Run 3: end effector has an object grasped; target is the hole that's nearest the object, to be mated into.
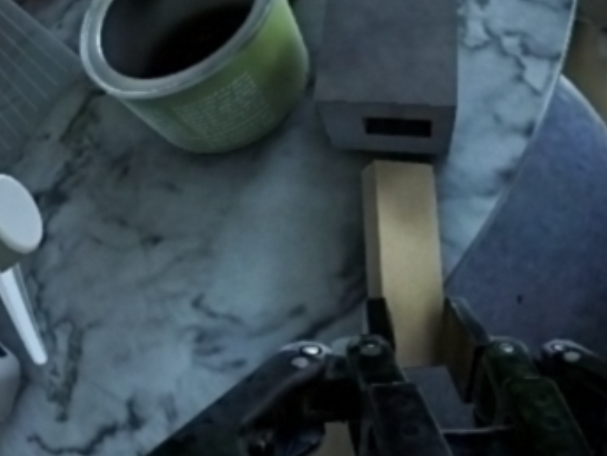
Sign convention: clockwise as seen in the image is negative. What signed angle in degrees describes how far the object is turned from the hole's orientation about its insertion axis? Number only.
-25.6

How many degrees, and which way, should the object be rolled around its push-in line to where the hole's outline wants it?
25.6° counterclockwise.

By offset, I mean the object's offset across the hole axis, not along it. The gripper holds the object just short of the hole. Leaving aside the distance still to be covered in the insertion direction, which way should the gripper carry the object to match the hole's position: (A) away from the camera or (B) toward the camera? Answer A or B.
B

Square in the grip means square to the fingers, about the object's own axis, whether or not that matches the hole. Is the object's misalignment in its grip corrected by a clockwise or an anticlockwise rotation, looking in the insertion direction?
Anticlockwise

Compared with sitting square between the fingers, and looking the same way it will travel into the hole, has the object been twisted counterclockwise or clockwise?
clockwise

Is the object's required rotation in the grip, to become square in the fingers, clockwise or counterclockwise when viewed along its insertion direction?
Counterclockwise

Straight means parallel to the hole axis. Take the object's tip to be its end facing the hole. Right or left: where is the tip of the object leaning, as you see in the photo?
left

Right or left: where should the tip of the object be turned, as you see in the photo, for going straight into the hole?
right

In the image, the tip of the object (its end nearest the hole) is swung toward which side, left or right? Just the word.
left
